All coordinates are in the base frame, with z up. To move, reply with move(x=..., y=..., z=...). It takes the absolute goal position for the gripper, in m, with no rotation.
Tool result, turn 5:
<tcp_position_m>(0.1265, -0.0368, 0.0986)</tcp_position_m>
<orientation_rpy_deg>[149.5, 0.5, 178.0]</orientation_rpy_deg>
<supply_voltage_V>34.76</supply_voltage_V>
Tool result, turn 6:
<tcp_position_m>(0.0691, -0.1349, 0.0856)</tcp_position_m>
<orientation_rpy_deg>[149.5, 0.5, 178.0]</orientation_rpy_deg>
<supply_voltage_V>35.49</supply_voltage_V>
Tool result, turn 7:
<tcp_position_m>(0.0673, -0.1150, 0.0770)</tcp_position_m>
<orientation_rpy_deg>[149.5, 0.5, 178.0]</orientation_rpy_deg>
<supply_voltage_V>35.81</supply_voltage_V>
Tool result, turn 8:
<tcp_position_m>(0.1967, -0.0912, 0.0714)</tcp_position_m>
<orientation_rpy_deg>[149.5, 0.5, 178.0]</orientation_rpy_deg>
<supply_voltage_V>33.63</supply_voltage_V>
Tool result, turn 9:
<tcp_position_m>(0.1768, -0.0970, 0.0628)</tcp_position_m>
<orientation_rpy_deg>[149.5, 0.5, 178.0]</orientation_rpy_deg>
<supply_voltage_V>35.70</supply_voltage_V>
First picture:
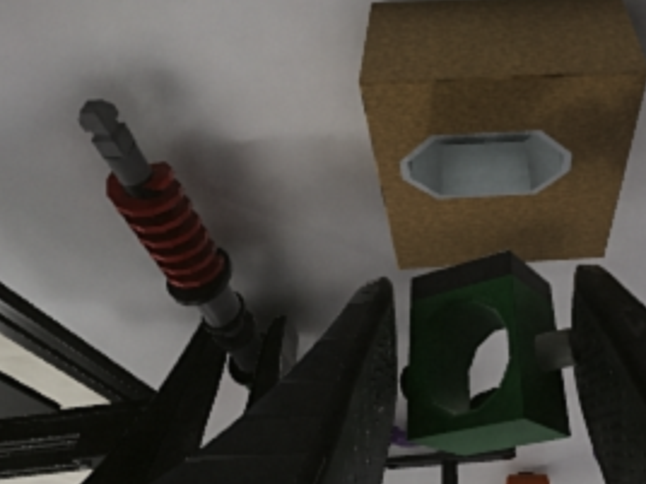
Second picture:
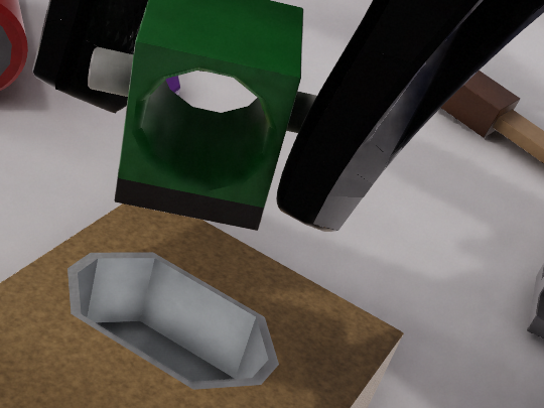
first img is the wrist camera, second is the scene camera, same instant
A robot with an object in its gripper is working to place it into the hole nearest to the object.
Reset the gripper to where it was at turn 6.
move(x=0.0691, y=-0.1349, z=0.0856)
